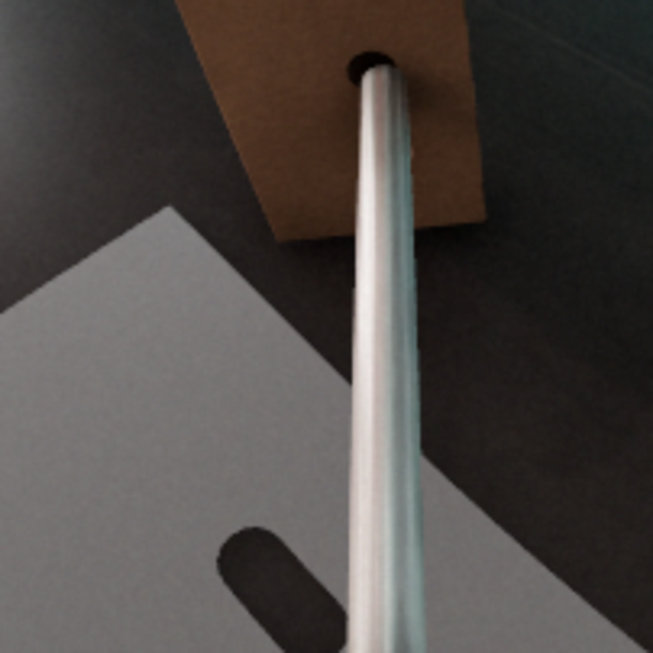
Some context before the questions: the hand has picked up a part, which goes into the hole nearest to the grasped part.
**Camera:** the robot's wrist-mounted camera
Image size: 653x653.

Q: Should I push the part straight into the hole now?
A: Not yet. Shift the part 3 mm left and 3 mm closer to the camera. Then push it straight in.
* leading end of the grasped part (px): [384, 83]
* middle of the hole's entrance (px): [372, 71]
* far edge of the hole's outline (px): [371, 90]
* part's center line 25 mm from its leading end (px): [384, 151]
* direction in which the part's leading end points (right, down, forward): [0.00, -0.72, 0.70]
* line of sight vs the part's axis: 38 deg
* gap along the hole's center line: 1 mm
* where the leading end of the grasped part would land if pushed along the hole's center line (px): [384, 80]
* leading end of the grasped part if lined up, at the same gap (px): [372, 74]
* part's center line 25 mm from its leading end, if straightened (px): [383, 152]
